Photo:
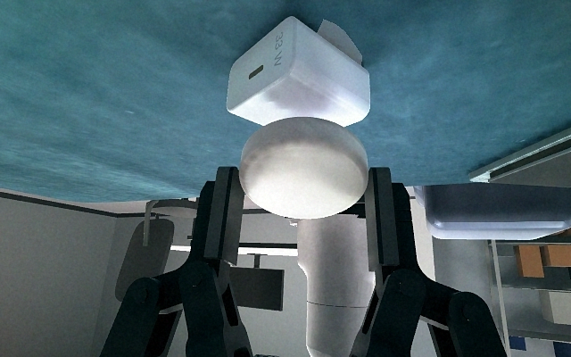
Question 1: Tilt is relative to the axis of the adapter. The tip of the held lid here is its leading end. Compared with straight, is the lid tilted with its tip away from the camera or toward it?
It's tilted with its tip away from the camera.
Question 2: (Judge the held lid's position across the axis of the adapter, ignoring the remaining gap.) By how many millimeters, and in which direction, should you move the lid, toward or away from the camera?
5.2 mm away from the camera
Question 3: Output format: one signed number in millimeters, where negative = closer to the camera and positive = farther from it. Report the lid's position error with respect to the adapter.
-5.2
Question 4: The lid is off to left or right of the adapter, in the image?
Right
